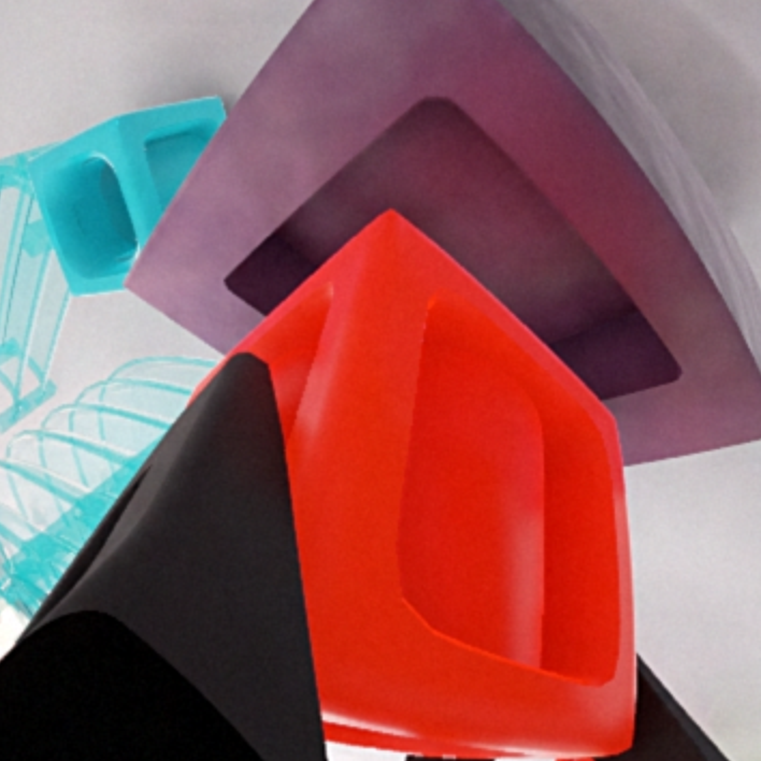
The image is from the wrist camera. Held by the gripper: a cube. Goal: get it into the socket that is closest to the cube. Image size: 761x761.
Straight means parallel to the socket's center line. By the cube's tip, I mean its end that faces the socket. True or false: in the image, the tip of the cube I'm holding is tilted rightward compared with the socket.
False
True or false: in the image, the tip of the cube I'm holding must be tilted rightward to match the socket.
True
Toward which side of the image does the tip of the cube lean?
Left
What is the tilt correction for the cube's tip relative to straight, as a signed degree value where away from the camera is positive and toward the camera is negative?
-12°
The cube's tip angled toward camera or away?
away
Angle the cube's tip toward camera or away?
toward
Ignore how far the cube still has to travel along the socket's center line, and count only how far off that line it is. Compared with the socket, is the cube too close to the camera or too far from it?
Too far
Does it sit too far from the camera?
Yes.
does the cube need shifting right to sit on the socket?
yes
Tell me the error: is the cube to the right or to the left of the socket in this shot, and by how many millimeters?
To the left, 2.2 millimeters
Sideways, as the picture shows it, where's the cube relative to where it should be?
Too far left
